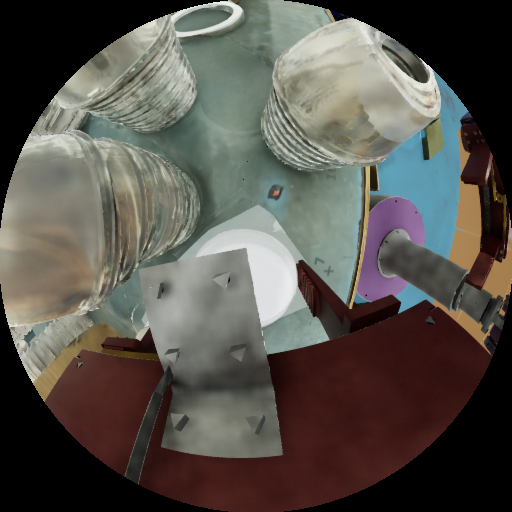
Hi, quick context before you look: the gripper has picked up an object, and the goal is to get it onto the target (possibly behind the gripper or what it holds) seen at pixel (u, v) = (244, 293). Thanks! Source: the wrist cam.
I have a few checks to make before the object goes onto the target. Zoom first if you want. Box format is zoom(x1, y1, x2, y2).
zoom(130, 160, 340, 370)
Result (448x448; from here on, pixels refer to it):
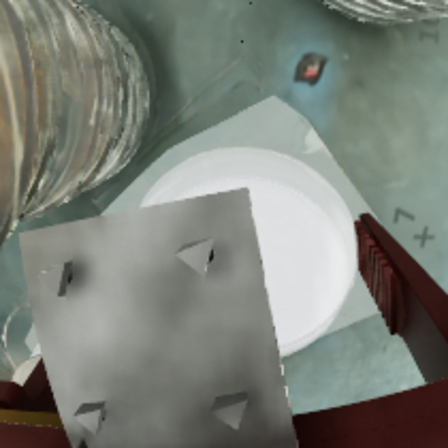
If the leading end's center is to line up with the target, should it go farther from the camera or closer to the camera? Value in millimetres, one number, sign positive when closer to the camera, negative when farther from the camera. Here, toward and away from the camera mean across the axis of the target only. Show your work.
Leading end at [243, 262], target at [243, 284]
Gap along the axis ≈ 6.8 mm
Pushed straight on, it lands at [244, 254]
Its miss has a component of 30.0 px closer to the camera
Scale that way ≈ 2.25 px/mm
Offset = 30.0 / 2.25 = 13.3 mm
So: -13.3
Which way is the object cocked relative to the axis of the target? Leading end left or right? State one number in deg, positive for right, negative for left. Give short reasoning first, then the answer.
Leading end at [243, 262]
10 mm back along its center line: [243, 276]
If it were straight, that would be at [243, 276]
The difference has a component of 0.3 px right
At about 2.94 px/mm, that's 0.3 / 2.94 = 0.1 mm
Its rear end leans asin(0.1 / 10) = 1° that way, so its leading end points left
So: -1
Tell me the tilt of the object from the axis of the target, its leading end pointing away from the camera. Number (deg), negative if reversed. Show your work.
Leading end at [243, 262]
10 mm back along its center line: [243, 276]
If it were straight, that would be at [243, 276]
The difference has a component of 0.8 px farther from the camera
At about 2.53 px/mm, that's 0.8 / 2.53 = 0.3 mm
Its rear end leans asin(0.3 / 10) = 2° that way, so its leading end points closer to the camera
So: -2
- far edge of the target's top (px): [241, 363]
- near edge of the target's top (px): [248, 178]
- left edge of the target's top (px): [138, 277]
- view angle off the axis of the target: 31°
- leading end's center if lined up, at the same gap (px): [243, 293]
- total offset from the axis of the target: 13.4 mm
